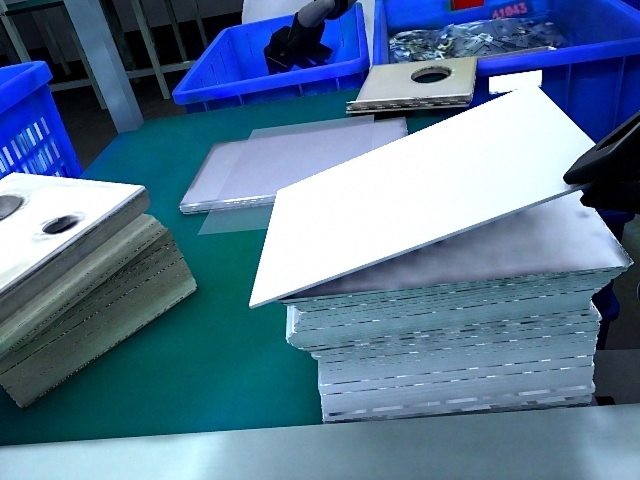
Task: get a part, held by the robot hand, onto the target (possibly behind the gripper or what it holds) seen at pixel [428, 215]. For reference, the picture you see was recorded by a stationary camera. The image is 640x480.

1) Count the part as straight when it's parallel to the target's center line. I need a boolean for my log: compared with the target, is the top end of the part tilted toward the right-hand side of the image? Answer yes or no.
no
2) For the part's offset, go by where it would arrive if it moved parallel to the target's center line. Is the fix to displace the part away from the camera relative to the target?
Yes
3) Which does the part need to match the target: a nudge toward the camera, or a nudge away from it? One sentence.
It needs a nudge away from the camera.
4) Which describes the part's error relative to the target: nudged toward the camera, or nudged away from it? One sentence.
It's nudged toward the camera.
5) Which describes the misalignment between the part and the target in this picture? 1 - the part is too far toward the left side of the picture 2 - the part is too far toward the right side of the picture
1
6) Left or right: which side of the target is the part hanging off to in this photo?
left
